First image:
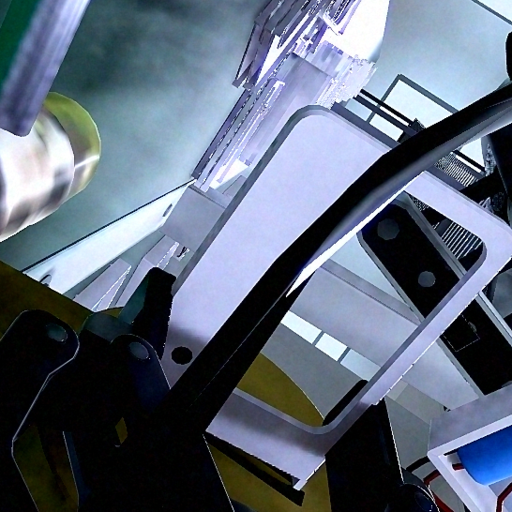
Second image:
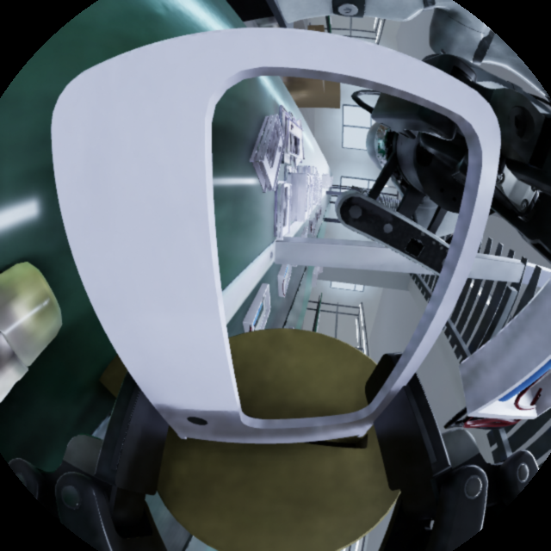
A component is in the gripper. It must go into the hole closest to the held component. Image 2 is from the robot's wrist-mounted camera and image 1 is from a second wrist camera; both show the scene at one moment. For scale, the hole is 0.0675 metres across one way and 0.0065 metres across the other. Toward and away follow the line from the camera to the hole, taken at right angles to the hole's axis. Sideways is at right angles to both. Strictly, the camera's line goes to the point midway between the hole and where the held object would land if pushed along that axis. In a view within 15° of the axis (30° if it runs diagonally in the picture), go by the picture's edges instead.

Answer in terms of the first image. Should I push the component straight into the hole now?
No. Swing the component's back end 5° toward the viewer, pivoting on its leading end. Roll it 16° clockwise, as seen from its back end. Shift the component 0.0005 m to the right and 0.0049 m away from the viewer. Then push it straight in.
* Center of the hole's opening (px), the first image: [208, 433]
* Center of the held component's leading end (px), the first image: [204, 436]
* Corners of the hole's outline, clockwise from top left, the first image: [120, 363], [305, 492], [301, 507], [111, 374]
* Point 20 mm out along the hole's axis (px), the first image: [241, 389]
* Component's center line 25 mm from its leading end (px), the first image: [251, 377]
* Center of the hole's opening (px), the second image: [278, 430]
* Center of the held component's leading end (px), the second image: [272, 439]
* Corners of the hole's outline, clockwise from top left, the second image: [201, 400], [367, 433], [366, 448], [195, 413]
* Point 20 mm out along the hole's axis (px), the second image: [277, 413]
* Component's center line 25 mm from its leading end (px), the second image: [274, 412]
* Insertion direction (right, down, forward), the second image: [0.03, 0.82, 0.57]
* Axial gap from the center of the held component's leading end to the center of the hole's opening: 0.0025 m
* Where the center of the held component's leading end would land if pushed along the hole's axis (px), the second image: [272, 440]
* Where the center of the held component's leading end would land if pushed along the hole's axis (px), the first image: [200, 441]

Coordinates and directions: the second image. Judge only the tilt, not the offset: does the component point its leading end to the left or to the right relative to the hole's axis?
Left

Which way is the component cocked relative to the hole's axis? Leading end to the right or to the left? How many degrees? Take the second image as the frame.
3° left
